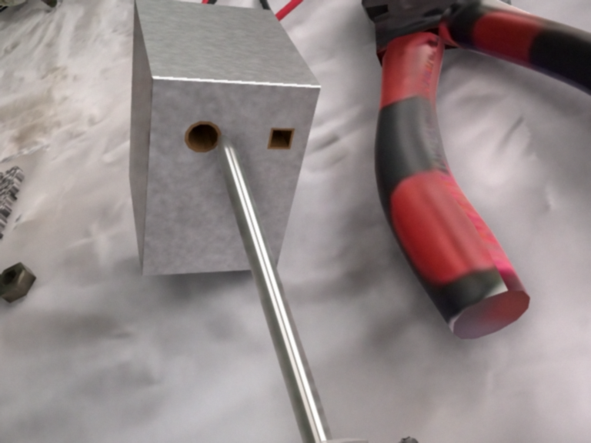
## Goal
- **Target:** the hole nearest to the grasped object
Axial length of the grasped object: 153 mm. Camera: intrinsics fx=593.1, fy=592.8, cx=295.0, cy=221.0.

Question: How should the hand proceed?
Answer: Swing the grasped object's tail end 10 degrees toward the viewer, pivoting on its leading end. Shift the grasped object 4.3 mm to the left. Then guide it straight in.
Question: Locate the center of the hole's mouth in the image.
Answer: (203, 137)
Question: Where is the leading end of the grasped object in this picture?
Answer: (222, 138)
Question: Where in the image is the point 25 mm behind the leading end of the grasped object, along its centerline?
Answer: (247, 217)
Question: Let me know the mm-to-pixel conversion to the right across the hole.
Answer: 4.2
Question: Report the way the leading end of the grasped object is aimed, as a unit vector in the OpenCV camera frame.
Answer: [-0.28, -0.75, 0.59]
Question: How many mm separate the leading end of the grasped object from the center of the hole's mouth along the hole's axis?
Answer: 3.0 mm
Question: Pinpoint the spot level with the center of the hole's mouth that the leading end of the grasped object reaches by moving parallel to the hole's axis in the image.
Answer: (220, 131)
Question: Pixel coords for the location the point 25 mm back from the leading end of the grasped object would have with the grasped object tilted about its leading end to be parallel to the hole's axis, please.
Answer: (245, 203)
